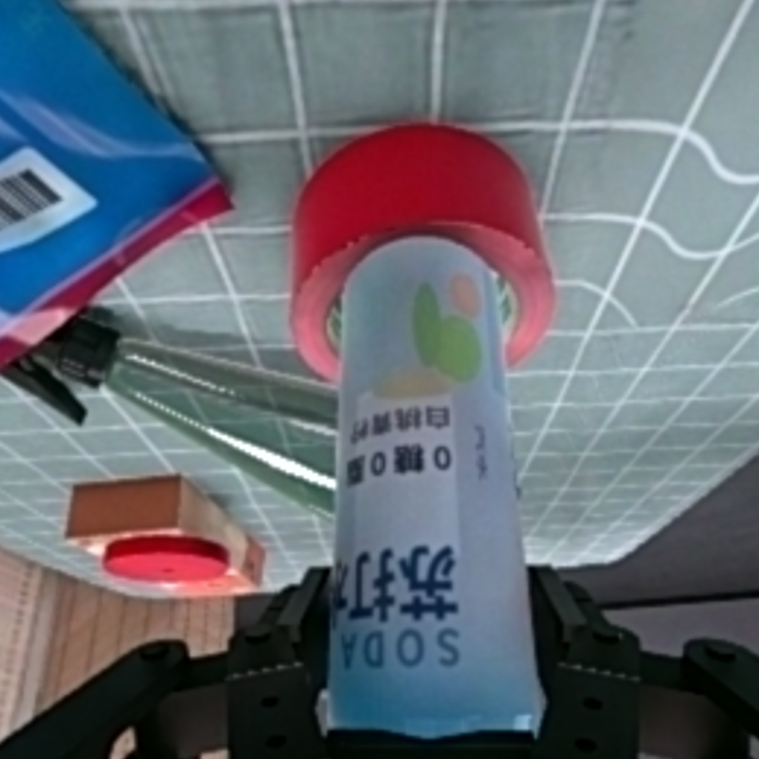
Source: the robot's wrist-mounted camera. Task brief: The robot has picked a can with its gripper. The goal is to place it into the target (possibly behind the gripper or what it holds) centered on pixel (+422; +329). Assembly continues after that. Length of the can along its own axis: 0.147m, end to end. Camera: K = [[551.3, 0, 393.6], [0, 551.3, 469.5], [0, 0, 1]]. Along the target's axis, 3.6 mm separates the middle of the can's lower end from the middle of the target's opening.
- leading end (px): [419, 284]
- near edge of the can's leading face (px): [413, 234]
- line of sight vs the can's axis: 49°
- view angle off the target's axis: 52°
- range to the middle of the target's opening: 22.1 cm
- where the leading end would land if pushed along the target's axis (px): [418, 276]
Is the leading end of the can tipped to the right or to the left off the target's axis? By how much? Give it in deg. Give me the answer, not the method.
4° right
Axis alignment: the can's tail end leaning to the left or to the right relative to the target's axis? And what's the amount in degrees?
4° left
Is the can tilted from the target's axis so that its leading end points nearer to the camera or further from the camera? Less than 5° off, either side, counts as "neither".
neither
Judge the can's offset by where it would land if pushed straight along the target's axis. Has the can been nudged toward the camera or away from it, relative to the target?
Toward it
